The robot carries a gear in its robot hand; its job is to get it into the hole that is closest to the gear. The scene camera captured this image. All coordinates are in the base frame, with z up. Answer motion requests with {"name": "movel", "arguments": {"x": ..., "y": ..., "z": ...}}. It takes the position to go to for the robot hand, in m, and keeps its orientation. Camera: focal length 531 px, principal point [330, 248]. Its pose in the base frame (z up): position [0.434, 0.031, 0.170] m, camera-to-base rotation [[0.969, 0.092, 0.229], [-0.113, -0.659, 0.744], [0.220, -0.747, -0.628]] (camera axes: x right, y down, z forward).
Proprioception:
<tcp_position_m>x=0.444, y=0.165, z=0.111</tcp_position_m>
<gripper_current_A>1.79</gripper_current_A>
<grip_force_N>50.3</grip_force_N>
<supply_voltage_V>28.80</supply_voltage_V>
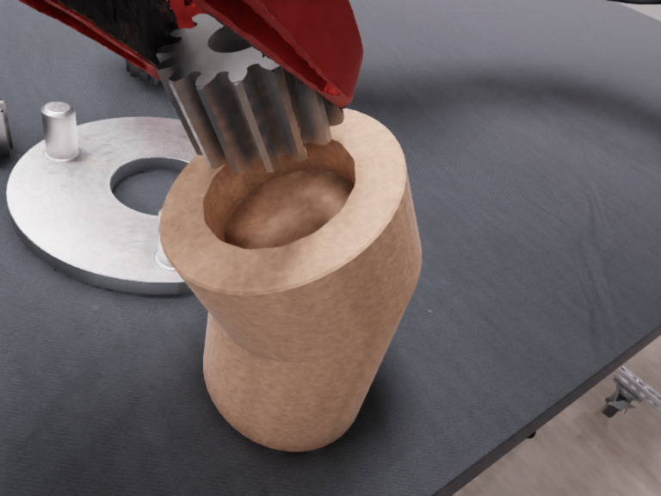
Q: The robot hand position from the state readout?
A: x=0.444, y=0.165, z=0.111

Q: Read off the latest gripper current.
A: 1.79 A

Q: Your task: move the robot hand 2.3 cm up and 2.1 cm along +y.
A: {"name": "movel", "arguments": {"x": 0.444, "y": 0.186, "z": 0.134}}

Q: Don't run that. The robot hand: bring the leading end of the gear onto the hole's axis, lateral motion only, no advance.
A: {"name": "movel", "arguments": {"x": 0.443, "y": 0.153, "z": 0.108}}
